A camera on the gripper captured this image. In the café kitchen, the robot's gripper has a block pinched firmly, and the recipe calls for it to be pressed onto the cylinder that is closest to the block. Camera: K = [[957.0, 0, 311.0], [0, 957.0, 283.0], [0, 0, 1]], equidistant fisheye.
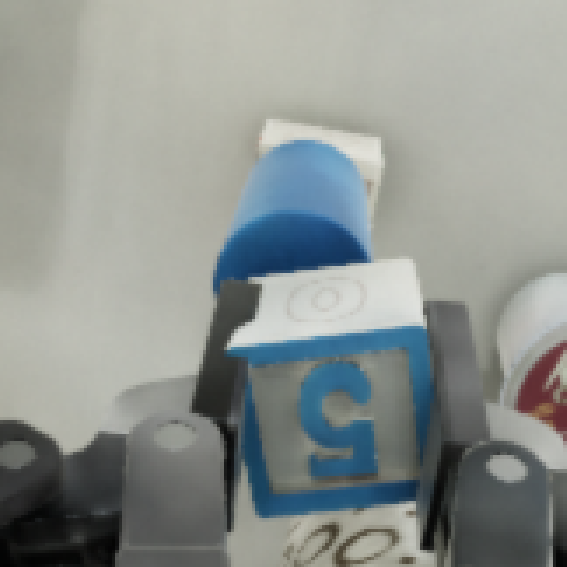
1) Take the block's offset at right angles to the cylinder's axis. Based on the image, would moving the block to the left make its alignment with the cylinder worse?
No
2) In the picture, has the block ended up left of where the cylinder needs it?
No
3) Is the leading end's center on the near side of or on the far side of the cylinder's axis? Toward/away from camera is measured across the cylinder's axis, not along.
Far side
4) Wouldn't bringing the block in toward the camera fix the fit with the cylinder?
Yes
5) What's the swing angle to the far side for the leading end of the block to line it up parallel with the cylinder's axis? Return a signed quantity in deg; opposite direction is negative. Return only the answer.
0
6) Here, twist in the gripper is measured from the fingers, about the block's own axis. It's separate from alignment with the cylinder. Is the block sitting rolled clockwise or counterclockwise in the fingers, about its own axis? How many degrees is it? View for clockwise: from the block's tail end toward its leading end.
13° counterclockwise
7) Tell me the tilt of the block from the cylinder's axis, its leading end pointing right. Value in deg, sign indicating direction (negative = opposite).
0
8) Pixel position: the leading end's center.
(339, 346)
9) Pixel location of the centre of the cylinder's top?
(294, 288)
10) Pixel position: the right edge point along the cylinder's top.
(376, 292)
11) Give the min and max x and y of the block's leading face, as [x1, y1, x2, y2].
[243, 256, 430, 428]
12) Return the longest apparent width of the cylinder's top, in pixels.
164
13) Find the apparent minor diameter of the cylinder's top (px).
149
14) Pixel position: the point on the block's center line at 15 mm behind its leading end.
(339, 385)
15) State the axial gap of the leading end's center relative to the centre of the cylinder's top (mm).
7.1
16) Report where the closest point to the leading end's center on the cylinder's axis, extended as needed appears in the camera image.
(292, 303)
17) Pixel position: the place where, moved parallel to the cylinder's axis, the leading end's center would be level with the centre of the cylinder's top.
(339, 330)
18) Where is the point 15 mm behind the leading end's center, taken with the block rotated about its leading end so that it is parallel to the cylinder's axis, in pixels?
(339, 385)
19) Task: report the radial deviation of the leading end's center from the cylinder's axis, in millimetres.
11.6
